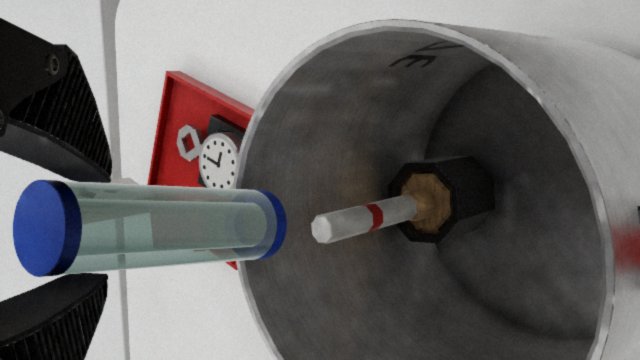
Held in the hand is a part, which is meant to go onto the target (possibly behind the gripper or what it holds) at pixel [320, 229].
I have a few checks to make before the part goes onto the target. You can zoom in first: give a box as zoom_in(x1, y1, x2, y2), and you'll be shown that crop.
zoom_in(140, 80, 400, 340)
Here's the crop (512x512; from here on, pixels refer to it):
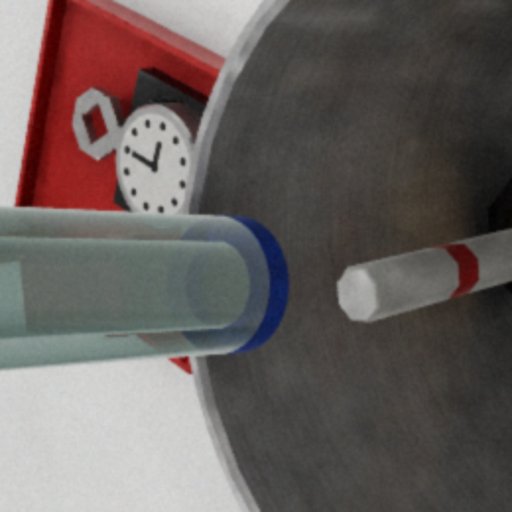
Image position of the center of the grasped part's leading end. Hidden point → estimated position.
x=236, y=284
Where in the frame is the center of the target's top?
x=355, y=295
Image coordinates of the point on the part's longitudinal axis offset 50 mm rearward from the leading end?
x=45, y=287
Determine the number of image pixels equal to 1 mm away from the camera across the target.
3.4
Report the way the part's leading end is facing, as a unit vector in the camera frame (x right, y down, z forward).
[0.60, 0.04, 0.80]
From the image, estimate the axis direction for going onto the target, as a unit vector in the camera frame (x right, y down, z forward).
[0.65, -0.11, 0.75]
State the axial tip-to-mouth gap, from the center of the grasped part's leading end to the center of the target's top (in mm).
29.2 mm
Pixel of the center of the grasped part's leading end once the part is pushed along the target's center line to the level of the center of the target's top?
x=331, y=262
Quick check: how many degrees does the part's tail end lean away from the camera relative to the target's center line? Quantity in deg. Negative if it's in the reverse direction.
-6
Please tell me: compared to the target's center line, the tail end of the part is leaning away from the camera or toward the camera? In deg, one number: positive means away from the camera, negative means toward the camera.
-6
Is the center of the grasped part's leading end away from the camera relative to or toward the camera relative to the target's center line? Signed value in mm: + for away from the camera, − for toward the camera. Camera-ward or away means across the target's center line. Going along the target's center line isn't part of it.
+4.8
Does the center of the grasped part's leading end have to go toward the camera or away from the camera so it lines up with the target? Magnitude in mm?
toward, 4.8 mm
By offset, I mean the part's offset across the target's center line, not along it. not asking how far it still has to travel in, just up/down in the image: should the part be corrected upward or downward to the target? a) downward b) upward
a
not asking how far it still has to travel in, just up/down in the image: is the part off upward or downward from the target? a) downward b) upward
b
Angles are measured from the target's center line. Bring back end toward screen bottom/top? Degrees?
Toward screen bottom, 8°
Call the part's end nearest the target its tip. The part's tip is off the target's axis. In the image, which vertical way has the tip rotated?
Down
